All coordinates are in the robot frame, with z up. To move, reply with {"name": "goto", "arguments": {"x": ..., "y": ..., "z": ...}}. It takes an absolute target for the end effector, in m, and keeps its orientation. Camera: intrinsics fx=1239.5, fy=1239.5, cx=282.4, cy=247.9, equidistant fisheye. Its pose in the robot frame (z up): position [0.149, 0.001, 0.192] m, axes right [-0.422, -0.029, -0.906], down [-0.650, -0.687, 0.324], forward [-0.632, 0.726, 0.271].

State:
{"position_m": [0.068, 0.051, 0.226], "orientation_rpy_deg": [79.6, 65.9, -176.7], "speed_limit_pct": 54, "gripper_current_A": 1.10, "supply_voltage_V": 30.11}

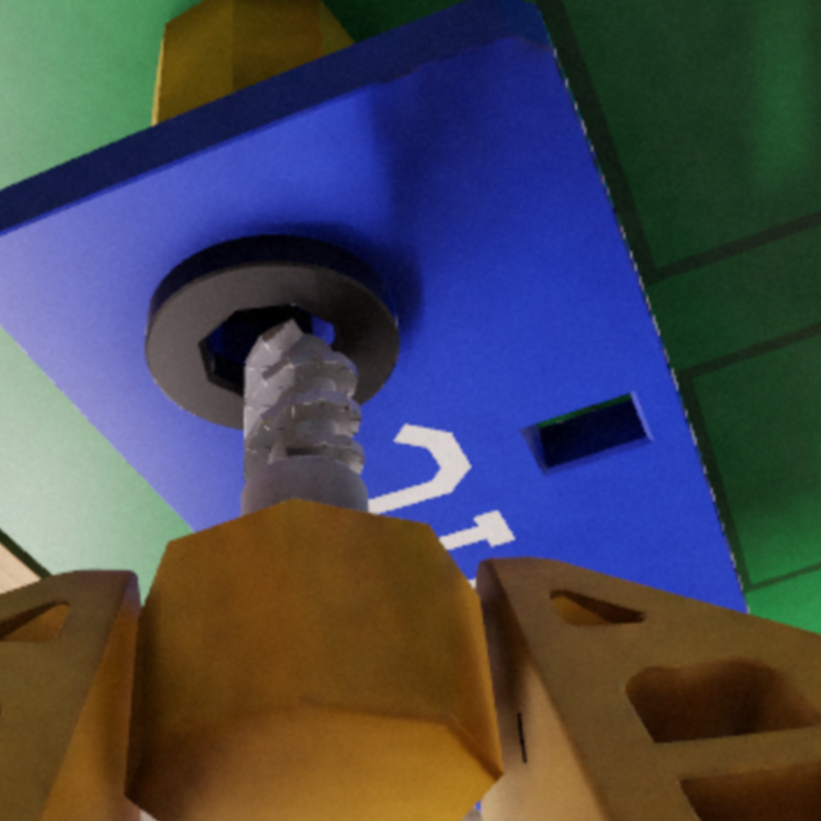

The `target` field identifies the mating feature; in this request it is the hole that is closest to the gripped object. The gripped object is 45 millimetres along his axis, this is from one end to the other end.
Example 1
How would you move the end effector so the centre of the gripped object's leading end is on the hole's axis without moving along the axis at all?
{"name": "goto", "arguments": {"x": 0.068, "y": 0.051, "z": 0.229}}
